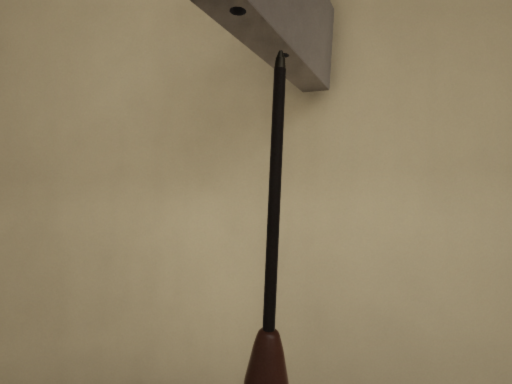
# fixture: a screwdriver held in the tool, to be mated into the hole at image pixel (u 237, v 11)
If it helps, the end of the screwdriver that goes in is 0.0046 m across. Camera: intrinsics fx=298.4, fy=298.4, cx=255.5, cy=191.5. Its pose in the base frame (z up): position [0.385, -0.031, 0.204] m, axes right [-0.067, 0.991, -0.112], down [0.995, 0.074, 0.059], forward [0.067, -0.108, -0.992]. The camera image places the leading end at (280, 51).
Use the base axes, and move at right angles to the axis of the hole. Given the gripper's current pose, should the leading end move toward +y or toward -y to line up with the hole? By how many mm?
-y, 14.7 mm
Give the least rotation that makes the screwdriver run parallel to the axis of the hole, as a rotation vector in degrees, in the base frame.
[0, 5, 0]
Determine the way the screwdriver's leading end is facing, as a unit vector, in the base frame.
[-1.00, -0.03, -0.08]
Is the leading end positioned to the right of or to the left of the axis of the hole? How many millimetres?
right, 16.0 mm
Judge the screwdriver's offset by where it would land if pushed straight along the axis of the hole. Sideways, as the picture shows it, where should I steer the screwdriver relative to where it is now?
Further left
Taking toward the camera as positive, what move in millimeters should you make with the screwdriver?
10.3 mm
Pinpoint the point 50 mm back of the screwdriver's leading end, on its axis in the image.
(274, 183)
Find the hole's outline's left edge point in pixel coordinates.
(229, 10)
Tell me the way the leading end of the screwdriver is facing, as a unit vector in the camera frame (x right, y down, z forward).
[0.05, -1.00, 0.02]
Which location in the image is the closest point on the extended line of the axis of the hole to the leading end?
(236, 36)
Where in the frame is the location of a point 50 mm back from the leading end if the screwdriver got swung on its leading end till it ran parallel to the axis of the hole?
(274, 183)
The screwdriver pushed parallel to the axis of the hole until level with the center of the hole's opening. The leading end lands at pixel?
(281, 28)
